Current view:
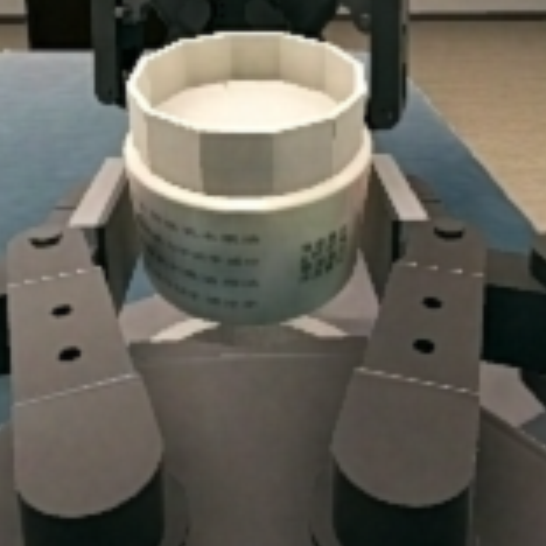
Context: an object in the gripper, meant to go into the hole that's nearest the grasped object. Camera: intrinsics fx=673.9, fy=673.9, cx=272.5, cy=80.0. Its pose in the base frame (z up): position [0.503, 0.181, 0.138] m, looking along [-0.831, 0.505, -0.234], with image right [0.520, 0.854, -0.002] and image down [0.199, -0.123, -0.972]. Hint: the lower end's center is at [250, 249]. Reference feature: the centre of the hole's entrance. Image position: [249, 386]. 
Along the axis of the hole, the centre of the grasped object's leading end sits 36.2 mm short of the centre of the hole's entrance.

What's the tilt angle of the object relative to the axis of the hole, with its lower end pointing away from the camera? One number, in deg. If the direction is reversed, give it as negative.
12
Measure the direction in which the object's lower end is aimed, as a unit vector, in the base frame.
[-0.18, 0.10, -0.98]
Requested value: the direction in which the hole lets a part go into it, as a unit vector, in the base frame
[0.00, 0.00, -1.00]
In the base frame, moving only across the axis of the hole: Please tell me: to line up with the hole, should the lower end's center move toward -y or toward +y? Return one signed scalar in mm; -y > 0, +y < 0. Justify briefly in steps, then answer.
Move to the right ≈ -0.6 mm, along [0.49, 0.87, 0.00]
Move further from the camera ≈ 0.1 mm, along [-0.87, 0.49, 0.00]
y: -0.6 × 0.87 + 0.1 × 0.49 = -0.5 mm
=> 0.5
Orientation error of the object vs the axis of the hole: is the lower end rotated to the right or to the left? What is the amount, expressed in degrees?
0°
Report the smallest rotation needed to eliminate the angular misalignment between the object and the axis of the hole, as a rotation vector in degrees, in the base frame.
[-6, -10, 0]
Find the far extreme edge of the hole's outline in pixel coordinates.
[249, 321]
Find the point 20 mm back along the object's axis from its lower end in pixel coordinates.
[249, 175]
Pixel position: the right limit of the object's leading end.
[356, 246]
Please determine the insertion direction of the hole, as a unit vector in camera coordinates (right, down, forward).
[0.00, 0.97, 0.23]
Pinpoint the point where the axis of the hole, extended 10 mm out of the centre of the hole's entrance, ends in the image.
[249, 349]
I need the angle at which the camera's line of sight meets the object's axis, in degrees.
51
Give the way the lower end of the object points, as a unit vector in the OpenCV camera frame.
[0.00, 0.90, 0.43]
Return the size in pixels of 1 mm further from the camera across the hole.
2.8
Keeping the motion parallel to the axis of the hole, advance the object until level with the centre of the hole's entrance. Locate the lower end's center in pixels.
[252, 386]
